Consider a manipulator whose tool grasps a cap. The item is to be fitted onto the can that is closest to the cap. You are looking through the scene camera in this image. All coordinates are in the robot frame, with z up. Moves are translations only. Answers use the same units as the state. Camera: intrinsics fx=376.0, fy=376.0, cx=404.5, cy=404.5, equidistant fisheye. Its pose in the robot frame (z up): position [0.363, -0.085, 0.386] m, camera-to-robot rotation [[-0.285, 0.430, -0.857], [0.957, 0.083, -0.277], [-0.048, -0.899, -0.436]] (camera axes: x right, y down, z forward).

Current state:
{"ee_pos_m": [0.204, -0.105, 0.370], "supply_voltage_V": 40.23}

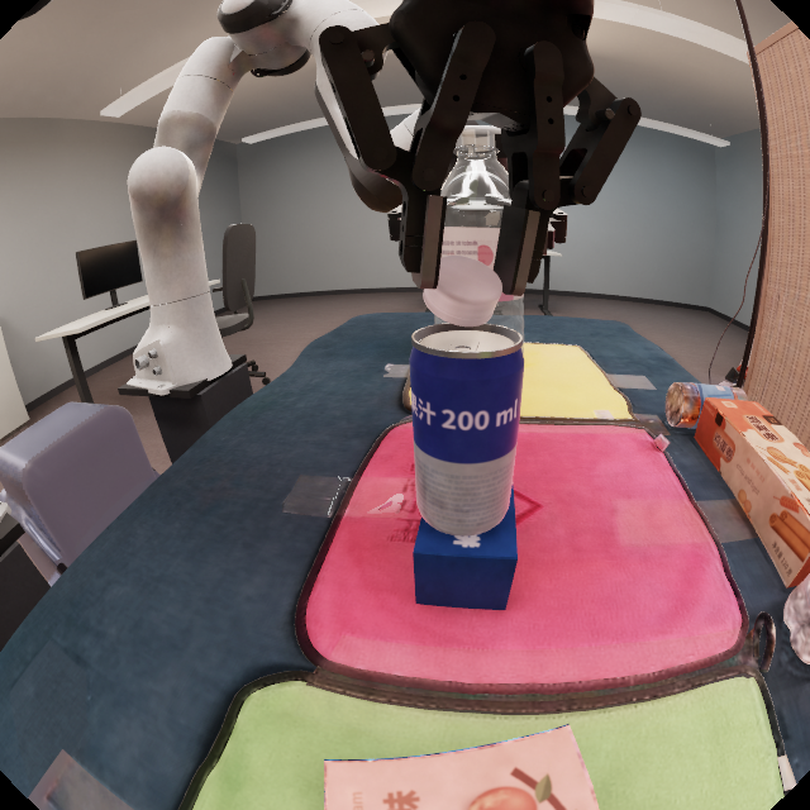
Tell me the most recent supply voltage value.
40.23 V
